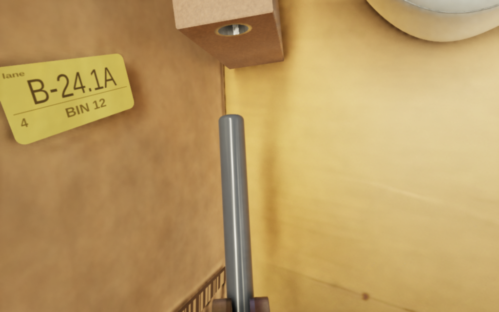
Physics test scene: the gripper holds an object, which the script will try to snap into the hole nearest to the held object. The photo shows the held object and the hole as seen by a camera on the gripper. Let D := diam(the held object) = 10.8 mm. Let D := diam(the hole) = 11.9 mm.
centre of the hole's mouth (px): (233, 30)
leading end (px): (231, 116)
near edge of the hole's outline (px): (233, 24)
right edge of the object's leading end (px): (243, 115)
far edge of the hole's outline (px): (233, 35)
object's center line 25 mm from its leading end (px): (234, 175)
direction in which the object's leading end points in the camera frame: [-0.06, -0.99, 0.10]
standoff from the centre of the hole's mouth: 3.26 cm
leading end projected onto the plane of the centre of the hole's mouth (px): (221, 36)
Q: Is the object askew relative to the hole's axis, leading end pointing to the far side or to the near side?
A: far side
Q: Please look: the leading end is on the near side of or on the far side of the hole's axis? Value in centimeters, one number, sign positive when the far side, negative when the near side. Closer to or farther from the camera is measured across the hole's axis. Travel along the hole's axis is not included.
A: 0.68
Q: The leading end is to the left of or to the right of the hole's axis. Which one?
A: left
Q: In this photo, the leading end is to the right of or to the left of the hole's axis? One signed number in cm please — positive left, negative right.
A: 0.49
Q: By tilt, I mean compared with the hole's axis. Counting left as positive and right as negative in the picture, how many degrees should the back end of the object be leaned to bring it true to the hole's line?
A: -3.3°
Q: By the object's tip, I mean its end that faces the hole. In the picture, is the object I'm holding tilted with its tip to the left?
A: No
